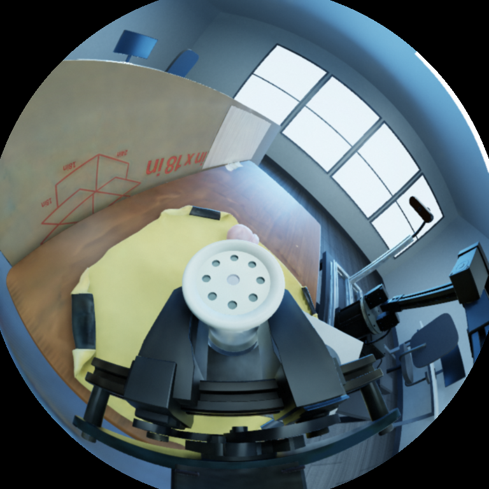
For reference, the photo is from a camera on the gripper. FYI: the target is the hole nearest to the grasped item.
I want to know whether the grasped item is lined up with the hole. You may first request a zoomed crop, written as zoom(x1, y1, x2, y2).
zoom(180, 250, 300, 370)
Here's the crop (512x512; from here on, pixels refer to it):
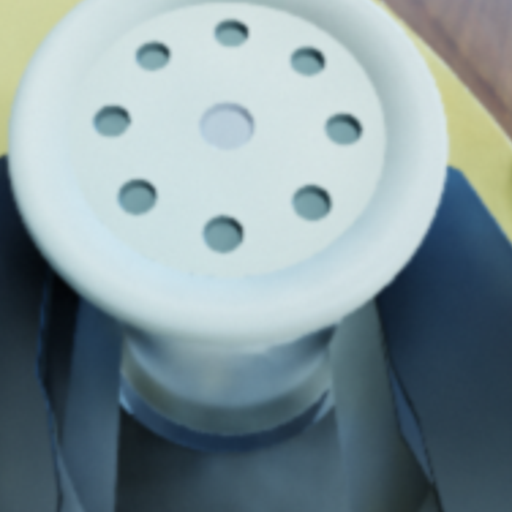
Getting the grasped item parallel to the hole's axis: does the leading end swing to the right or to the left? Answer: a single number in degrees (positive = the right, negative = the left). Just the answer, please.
-1
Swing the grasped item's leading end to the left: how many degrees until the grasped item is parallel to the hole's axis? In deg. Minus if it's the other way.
1
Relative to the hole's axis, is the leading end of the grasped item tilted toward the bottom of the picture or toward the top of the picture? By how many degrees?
2° down
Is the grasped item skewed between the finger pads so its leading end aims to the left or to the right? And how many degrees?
0°
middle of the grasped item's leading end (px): (229, 317)
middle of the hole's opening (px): (227, 321)
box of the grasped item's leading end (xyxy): [108, 210, 350, 434]
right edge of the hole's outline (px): (361, 322)
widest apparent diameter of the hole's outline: 268 px
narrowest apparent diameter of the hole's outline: 251 px
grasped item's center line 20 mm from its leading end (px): (228, 265)
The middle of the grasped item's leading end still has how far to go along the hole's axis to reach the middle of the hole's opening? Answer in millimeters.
Can't tell exactly when looking along the axis: roughly 0 to 8 mm. A side view would settle it.
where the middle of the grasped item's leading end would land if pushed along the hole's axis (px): (229, 319)
